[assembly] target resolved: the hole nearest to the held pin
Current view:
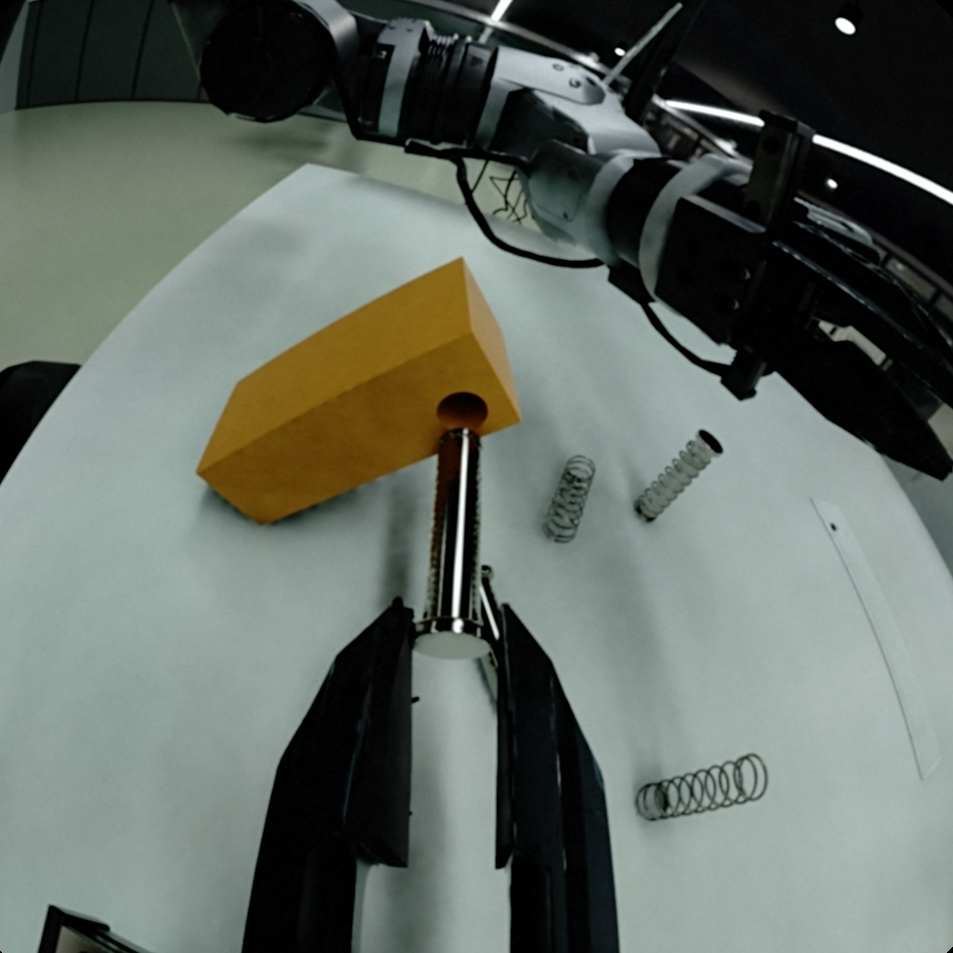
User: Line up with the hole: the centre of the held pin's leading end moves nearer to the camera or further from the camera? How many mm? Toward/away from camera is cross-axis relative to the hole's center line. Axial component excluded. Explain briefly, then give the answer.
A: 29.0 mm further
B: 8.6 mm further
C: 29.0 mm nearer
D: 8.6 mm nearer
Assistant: Leading end at (460, 442), hole at (462, 412)
Gap along the axis ≈ 2.7 mm
Pushed straight in, it lands at (460, 436)
Its miss has a component of 23.5 px further from the camera
Scale that way ≈ 2.73 px/mm
Offset = 23.5 / 2.73 = 8.6 mm
Answer: D

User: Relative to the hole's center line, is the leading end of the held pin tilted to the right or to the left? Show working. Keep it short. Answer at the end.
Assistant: Leading end at (460, 442)
50 mm back along its center line: (451, 611)
If it were straight, that would be at (471, 610)
The difference has a component of 20.4 px to the left
At about 4.78 px/mm, that's 20.4 / 4.78 = 4.3 mm
Its rear end leans asin(4.3 / 50) = 5° that way, so its leading end points to the right
Answer: right
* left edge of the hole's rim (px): (436, 414)
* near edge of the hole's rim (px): (461, 392)
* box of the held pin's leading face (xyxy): [439, 426, 482, 457]
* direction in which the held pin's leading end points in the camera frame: [0.02, -0.76, 0.65]
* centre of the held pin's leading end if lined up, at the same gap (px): (462, 419)
